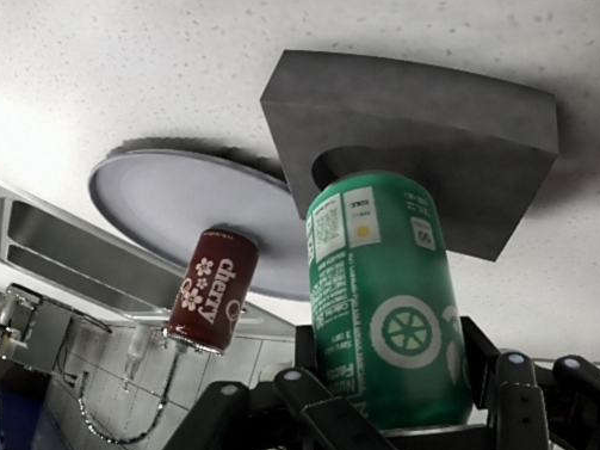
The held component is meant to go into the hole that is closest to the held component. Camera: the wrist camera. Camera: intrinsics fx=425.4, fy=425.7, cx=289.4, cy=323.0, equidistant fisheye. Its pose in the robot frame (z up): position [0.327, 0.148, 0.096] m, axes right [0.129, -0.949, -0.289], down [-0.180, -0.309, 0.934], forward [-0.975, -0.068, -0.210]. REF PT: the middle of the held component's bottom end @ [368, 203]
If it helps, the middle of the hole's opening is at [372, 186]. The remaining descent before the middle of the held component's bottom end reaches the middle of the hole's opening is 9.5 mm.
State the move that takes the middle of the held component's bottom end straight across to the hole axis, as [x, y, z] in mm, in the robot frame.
[-0.3, 0.4, 0.0]

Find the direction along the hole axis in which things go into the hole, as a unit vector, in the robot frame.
[0.00, 0.00, -1.00]

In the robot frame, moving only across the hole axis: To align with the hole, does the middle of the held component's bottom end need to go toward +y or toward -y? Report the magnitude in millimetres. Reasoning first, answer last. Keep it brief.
Move to the right ≈ -0.5 mm, along [0.17, -0.98, 0.00]
Move further from the camera ≈ 0.3 mm, along [-0.98, -0.17, 0.00]
y: -0.5 × -0.98 + 0.3 × -0.17 = 0.4 mm
Final answer: +y, 0.4 mm

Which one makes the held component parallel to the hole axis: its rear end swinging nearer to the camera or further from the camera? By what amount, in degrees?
further, 9°

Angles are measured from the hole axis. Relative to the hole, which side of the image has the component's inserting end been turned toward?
Left

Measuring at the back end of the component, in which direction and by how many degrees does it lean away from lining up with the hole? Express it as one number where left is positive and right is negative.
-18°

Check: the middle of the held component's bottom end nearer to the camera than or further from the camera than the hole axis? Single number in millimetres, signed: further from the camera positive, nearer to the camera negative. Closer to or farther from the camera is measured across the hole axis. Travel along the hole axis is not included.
-0.3
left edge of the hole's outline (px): [311, 170]
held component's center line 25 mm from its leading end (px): [376, 250]
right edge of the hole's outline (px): [432, 203]
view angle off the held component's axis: 53°
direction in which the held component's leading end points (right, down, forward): [-0.03, -0.93, 0.37]
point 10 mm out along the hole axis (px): [367, 204]
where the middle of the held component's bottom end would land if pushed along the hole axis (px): [373, 186]
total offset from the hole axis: 0.6 mm
